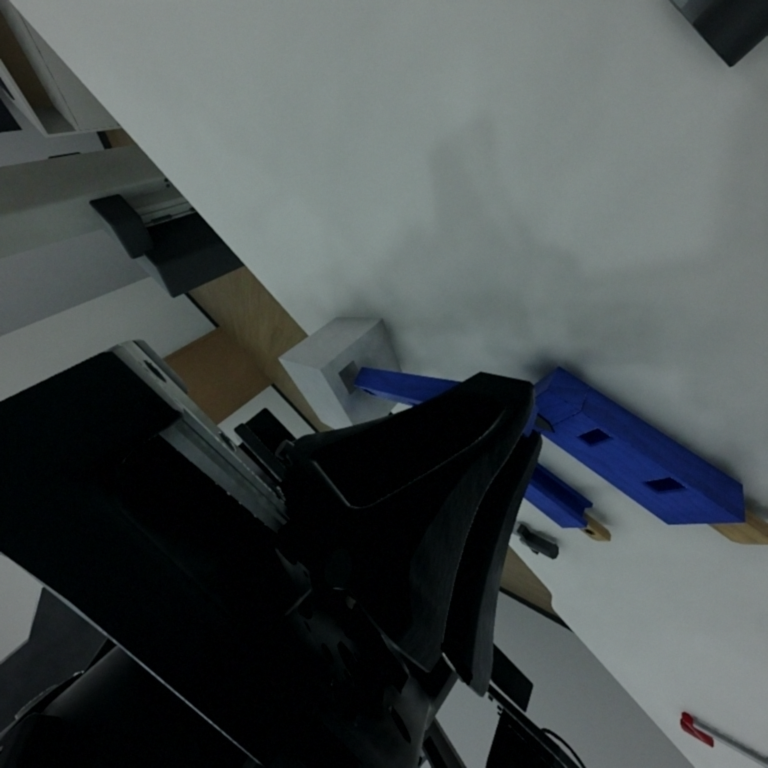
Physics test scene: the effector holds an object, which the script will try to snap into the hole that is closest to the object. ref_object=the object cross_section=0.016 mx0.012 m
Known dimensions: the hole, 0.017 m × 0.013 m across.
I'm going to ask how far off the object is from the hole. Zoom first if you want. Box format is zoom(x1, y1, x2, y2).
zoom(310, 300, 470, 460)
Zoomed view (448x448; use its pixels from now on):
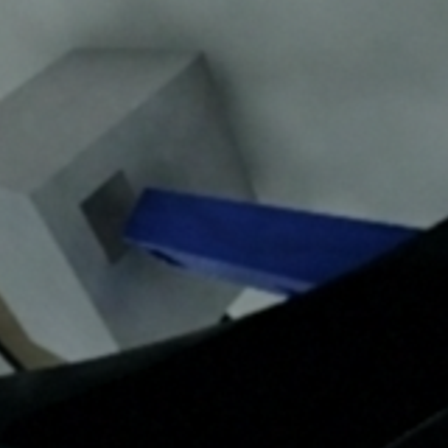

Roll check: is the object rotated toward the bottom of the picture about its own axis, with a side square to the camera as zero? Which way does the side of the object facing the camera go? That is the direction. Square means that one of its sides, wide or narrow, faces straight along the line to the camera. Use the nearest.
No

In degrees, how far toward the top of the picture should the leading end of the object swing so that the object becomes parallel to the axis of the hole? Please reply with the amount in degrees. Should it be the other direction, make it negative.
+2

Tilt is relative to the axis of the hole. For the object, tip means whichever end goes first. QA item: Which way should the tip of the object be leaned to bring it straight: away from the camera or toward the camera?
The tip should be leaned 6° toward the camera.

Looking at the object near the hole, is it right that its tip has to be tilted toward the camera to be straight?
Yes

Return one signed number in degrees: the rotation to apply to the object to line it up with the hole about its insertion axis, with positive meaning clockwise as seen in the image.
26

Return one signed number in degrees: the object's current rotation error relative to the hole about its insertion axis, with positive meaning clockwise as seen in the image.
-26

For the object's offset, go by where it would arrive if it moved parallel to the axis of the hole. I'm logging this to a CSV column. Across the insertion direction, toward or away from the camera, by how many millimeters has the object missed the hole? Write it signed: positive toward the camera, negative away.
-8.7

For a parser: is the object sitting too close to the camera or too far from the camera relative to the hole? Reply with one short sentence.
It is too far from the camera.

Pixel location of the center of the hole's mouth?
[116, 217]

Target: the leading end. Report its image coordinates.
[157, 227]

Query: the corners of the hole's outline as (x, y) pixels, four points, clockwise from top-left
[78, 204], [121, 167], [151, 229], [112, 267]

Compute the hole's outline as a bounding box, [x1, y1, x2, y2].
[78, 167, 151, 267]

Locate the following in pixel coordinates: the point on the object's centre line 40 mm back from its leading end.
[294, 256]

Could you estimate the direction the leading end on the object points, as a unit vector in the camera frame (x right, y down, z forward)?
[-0.65, -0.14, 0.75]

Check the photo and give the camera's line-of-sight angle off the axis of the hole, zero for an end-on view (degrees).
41°

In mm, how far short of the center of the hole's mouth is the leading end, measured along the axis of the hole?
3.8 mm

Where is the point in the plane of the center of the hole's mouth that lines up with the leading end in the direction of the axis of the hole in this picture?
[146, 224]

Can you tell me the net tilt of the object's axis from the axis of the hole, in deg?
7°
